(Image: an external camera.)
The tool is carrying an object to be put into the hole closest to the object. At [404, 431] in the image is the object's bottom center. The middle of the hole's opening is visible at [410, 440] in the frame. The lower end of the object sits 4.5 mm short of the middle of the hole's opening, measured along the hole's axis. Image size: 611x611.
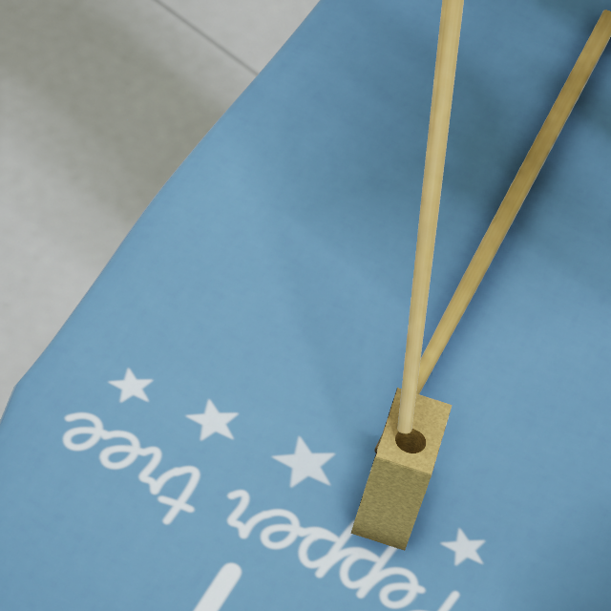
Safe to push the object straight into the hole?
Not yet. Tilt the object's top 10 deg right and 21 deg toward the camera, pivoting on its bottom. Shift the object 3 mm right. Then guide it straight in.
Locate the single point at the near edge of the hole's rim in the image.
[406, 452]
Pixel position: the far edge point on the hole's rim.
[414, 429]
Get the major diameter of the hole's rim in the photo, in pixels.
32 px
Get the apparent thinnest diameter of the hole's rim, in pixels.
24 px
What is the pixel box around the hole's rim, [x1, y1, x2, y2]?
[395, 428, 425, 453]
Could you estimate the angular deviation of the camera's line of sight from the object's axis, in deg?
60 deg
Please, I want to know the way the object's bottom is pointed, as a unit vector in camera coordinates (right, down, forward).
[-0.08, 0.89, 0.45]
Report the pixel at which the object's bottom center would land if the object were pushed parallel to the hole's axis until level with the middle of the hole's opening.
[401, 440]
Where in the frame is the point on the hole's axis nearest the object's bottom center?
[413, 431]
